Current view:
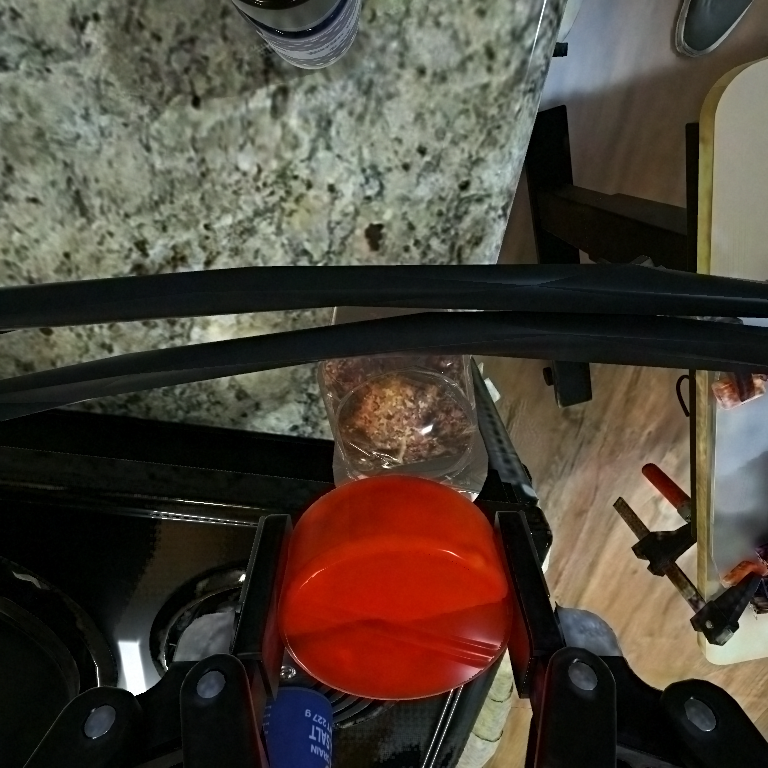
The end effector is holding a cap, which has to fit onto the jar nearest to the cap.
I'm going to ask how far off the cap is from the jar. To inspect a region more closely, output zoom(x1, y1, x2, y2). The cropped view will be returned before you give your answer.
zoom(220, 390, 570, 740)
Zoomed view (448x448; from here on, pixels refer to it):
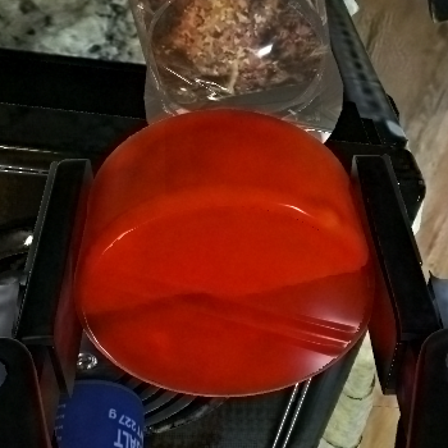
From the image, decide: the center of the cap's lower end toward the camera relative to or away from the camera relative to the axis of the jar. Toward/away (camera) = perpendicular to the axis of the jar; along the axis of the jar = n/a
Away
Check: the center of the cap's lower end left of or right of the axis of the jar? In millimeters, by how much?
Left, 7.1 mm
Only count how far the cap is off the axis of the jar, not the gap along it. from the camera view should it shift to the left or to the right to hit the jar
to the right
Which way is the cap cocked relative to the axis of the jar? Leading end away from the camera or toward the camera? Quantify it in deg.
Away, 1 degree
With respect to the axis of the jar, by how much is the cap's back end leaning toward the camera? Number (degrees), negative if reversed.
+1
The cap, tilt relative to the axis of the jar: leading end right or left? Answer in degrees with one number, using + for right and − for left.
+1
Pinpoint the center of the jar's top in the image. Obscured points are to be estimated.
x=243, y=103
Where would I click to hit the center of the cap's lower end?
x=221, y=215
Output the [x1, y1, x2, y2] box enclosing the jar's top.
[144, 16, 343, 179]
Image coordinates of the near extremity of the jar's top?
x=237, y=15
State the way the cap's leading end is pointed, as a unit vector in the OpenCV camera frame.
[-0.01, -0.45, 0.89]
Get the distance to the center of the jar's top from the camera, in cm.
16.1 cm
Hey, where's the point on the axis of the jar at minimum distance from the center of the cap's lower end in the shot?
x=254, y=195
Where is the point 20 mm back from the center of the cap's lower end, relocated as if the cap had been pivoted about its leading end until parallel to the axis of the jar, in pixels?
x=226, y=299
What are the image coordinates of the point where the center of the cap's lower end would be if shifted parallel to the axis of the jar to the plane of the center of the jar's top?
x=216, y=121
